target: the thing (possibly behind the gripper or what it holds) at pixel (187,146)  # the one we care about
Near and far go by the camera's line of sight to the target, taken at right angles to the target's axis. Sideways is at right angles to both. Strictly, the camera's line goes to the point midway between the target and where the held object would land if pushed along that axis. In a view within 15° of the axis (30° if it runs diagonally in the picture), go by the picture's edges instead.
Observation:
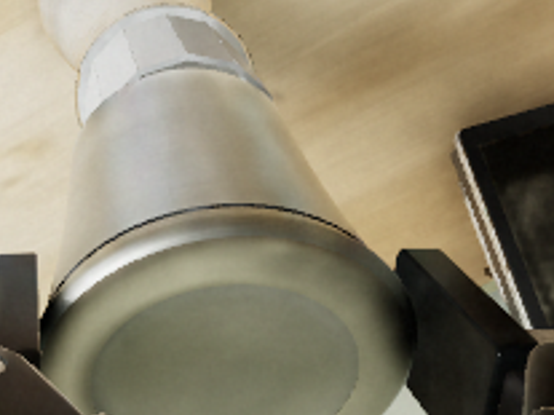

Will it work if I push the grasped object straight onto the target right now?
Not yet. Tilt the grasped object's back end 6° right and 13° toward the camera, pivoting on its leading end. Shift the grasped object 3.1 mm right. Then slide it straight on.
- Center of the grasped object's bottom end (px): [179, 163]
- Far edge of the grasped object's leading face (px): [214, 239]
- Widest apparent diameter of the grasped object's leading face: 222 px
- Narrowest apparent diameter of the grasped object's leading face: 176 px
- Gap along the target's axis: 7.3 mm
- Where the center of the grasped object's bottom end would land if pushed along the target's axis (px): [174, 152]
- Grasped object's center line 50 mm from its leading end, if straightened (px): [220, 268]
